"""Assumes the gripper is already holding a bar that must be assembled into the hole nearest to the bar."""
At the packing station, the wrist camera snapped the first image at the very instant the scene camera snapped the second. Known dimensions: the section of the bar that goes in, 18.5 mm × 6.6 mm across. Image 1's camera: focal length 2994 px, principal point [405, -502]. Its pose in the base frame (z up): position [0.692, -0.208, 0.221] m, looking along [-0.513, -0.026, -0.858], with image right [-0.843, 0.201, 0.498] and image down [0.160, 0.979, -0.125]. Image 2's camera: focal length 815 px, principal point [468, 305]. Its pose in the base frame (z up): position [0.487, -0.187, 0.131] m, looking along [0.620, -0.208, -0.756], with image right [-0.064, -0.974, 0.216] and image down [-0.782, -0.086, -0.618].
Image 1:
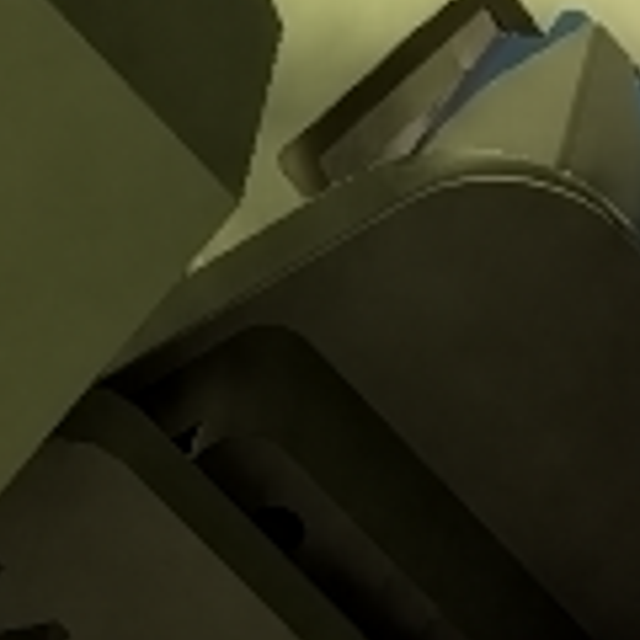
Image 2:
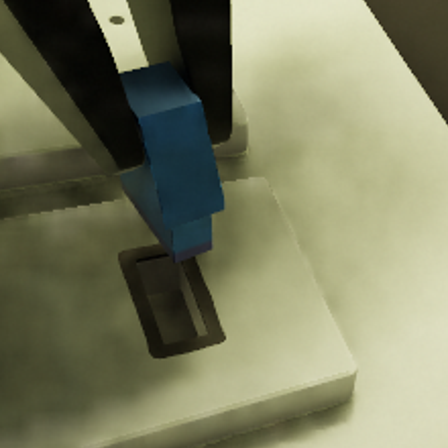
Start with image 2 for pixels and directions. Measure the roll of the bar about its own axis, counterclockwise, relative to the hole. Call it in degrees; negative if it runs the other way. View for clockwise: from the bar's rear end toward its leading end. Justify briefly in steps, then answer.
Across its leading end, its midline runs from [147, 225] to [185, 211]
Matched to the hole, that would run from [145, 222] to [187, 214]
So it's rolled about 12° counterclockwise
Answer: 12
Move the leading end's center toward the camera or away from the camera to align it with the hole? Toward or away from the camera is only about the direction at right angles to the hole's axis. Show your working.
Image 2: leading end at [166, 218], hole at [171, 295]
Image 1: leading end at [454, 159], hole at [428, 118]
Let g be the gap along the axis, d the offset away from image 2's camera, and s the offset to the right in image 2
s ≈ 0.4 mm
In image 2 it looks 12.6 mm out along the axis: 0.63 g + 0.78 d = 12.6
In image 1 it looks 2.2 mm out along the axis: 0.51 g - 0.72 d - 0.47 s = 2.2
Solving: g = 12.8 mm, d = 5.8 mm
Answer: Toward
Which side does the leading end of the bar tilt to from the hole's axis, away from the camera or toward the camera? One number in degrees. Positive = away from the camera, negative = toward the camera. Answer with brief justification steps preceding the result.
If it were straight, the bar would be seen about 44° from end-on
It's seen about 44° from end-on
Its rear end leans 44 - 44 = 0°
Answer: 0
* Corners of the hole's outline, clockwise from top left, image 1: [315, 159], [487, 3], [536, 78], [366, 237]
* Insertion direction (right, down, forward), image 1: [-0.50, 0.12, 0.86]
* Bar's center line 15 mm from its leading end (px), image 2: [159, 148]
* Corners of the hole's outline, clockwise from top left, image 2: [134, 259], [178, 250], [209, 333], [163, 345]
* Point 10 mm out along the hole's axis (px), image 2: [167, 257]
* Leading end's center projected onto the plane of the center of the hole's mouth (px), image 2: [171, 270]
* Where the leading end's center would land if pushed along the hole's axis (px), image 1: [368, 148]
